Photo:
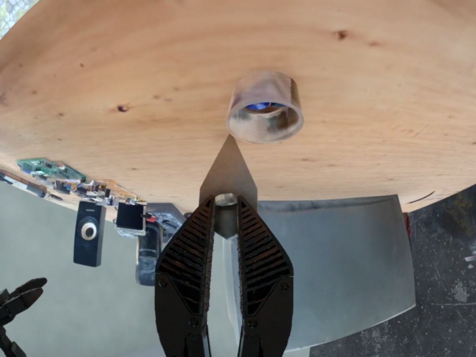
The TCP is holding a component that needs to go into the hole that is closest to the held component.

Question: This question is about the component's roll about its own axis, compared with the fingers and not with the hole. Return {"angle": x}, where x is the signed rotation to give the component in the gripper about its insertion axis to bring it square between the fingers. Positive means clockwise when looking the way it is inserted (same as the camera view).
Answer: {"angle": 9}

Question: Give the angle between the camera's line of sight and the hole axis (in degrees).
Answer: 13

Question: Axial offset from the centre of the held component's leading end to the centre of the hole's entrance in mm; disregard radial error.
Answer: Unclear when looking along the axis: about 2 to 17 mm. A look from the side would settle it.

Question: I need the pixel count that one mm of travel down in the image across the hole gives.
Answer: 1.4

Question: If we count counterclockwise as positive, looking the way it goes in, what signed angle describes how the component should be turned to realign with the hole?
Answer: -9°

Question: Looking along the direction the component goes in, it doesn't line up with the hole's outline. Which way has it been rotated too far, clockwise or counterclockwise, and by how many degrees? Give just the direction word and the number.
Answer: counterclockwise 9

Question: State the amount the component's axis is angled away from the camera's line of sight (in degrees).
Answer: 10

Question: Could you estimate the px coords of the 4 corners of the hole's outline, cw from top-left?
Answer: [217, 199], [238, 200], [238, 210], [216, 209]

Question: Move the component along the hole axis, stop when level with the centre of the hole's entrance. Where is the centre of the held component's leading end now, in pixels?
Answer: [227, 204]

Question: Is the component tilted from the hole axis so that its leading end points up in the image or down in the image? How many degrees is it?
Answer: 3° up

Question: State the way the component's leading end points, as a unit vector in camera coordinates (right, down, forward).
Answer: [-0.03, 0.29, 0.96]

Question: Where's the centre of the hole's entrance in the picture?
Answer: [227, 205]

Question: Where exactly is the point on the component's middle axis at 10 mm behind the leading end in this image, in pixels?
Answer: [225, 198]
